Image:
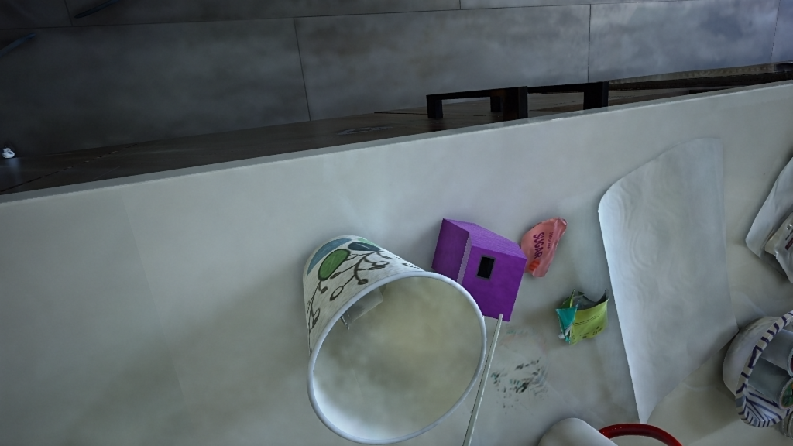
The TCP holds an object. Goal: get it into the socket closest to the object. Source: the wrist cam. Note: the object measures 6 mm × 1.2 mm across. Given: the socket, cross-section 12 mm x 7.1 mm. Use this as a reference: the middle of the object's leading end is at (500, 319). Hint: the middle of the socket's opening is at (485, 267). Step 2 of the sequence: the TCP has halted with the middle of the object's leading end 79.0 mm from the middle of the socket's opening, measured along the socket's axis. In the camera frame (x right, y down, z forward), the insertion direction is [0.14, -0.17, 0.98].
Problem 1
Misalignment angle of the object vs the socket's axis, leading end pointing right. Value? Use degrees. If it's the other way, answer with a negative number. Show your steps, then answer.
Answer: Leading end at (500, 319)
50 mm back along its center line: (483, 383)
If it were straight, that would be at (519, 392)
The difference has a component of 33.2 px left
At about 3.68 px/mm, that's 33.2 / 3.68 = 9.0 mm
Its tail end leans asin(9.0 / 50) = 10° that way, so its leading end points right
Answer: 10

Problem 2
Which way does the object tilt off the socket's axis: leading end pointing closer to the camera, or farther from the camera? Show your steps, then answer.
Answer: Leading end at (500, 319)
50 mm back along its center line: (483, 383)
If it were straight, that would be at (519, 392)
The difference has a component of 13.4 px closer to the camera
At about 3.4 px/mm, that's 13.4 / 3.4 = 3.9 mm
Its tail end leans asin(3.9 / 50) = 4° that way, so its leading end points farther from the camera
Answer: Farther
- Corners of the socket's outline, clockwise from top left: (482, 256), (494, 259), (489, 278), (477, 275)
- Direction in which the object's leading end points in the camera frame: [0.33, -0.14, 0.93]
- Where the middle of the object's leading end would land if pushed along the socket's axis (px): (485, 264)
